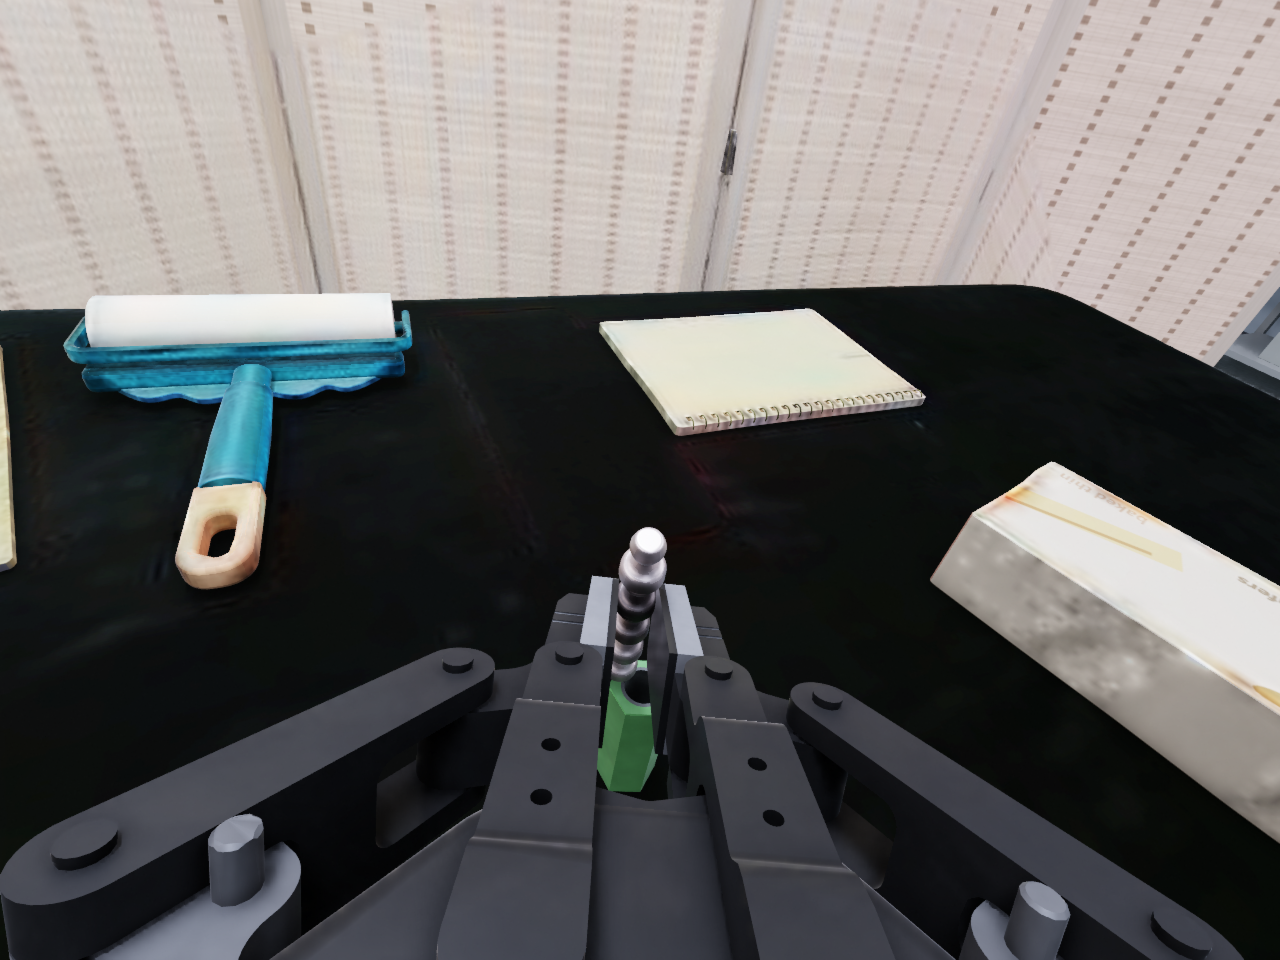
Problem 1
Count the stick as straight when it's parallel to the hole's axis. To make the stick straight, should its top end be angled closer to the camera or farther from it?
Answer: It should be angled farther from the camera.

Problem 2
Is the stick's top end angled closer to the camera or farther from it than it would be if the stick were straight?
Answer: It's angled closer to the camera.

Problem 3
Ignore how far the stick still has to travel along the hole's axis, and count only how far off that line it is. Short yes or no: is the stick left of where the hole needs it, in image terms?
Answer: Yes

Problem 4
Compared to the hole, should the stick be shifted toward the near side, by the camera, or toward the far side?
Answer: Toward the near side, 3.3 mm.

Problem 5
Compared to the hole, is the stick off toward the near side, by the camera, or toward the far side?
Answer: Toward the far side, 3.3 mm.
